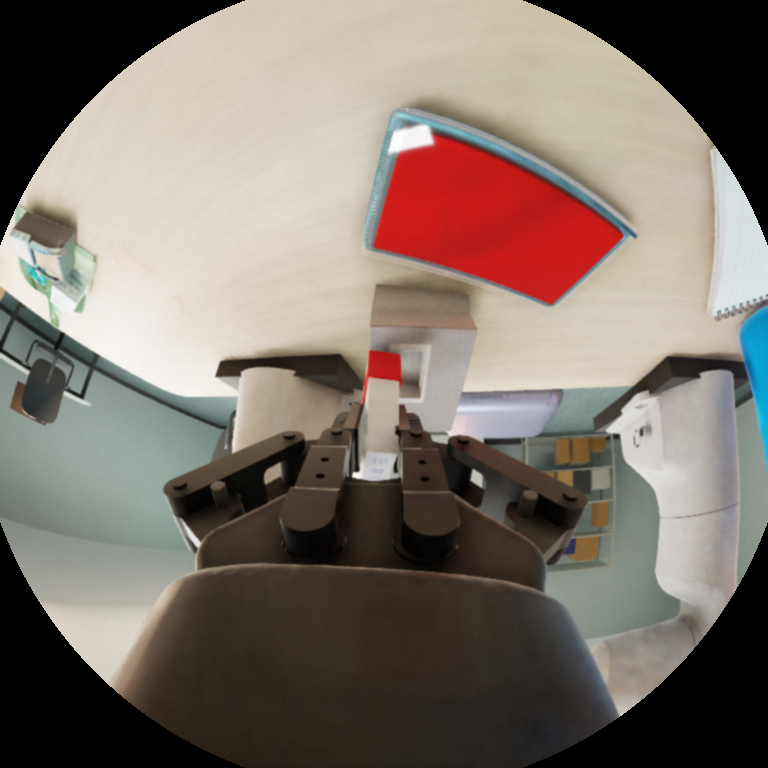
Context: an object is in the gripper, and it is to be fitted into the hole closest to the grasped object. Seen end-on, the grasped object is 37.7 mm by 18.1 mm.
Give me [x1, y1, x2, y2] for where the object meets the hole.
[290, 360, 500, 570]
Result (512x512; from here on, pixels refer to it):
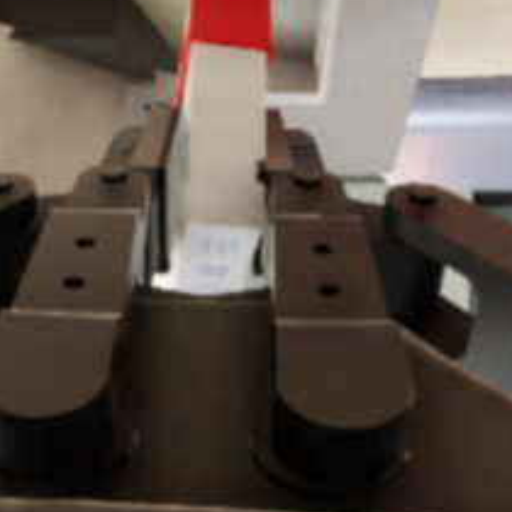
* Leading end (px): (219, 40)
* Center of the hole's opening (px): (287, 38)
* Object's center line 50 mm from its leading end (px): (214, 207)
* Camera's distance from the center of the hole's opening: 17.6 cm
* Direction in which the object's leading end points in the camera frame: [0.01, -0.68, 0.73]
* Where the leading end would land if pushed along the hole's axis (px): (219, 29)
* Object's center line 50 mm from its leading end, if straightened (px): (216, 205)

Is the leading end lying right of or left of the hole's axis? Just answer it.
Left

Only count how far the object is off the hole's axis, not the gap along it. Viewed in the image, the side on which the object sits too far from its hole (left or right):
Left

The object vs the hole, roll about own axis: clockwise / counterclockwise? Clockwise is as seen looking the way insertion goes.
Clockwise

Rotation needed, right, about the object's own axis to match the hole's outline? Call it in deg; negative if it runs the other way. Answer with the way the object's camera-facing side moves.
-9

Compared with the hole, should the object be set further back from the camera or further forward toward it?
Further back

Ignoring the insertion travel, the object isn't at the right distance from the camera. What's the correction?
Move it farther from the camera.

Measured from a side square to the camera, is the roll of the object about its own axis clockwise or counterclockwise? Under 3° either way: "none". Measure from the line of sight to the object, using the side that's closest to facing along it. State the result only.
Clockwise

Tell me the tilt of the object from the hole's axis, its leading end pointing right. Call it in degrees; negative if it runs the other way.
0

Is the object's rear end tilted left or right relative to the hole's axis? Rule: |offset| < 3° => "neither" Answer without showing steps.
neither
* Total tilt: 1°
